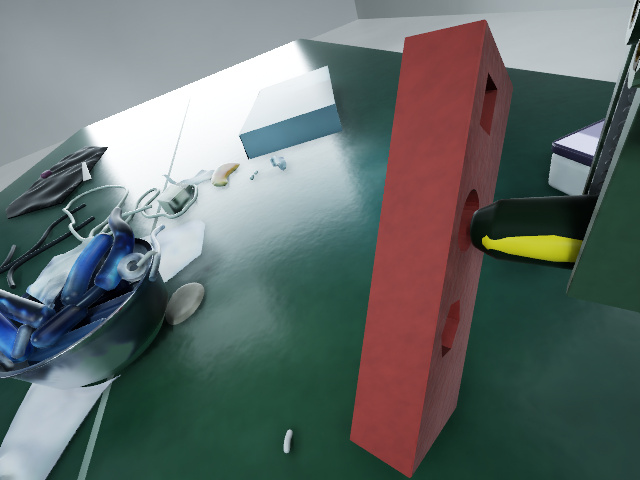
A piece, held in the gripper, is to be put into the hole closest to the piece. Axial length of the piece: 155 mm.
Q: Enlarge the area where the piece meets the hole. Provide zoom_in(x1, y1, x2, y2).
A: zoom_in(420, 110, 600, 290)
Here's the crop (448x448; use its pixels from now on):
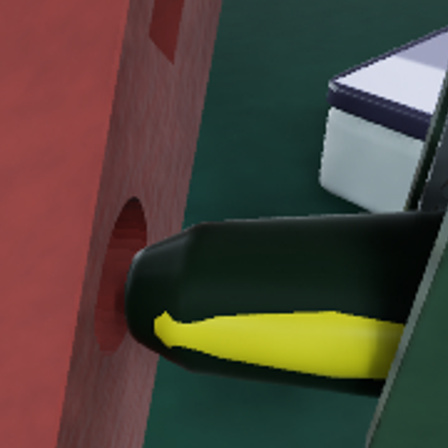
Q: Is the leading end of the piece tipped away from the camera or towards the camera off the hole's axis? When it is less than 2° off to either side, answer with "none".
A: Away
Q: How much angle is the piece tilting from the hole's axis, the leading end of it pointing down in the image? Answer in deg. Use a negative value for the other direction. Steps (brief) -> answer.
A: Leading end at (129, 295)
30 mm back along its center line: (364, 305)
If it were straight, that would be at (361, 326)
The difference has a component of 21.3 px up in the image
At about 7.41 px/mm, that's 21.3 / 7.41 = 2.9 mm
Its tail end leans asin(2.9 / 30) = 6° that way, so its leading end points down in the image
Answer: 6
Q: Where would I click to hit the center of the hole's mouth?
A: (122, 277)
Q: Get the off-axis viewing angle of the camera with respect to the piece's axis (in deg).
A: 74
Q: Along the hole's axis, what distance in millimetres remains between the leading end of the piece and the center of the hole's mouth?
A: 1.1 mm
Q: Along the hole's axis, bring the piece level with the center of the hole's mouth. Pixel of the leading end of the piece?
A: (121, 294)
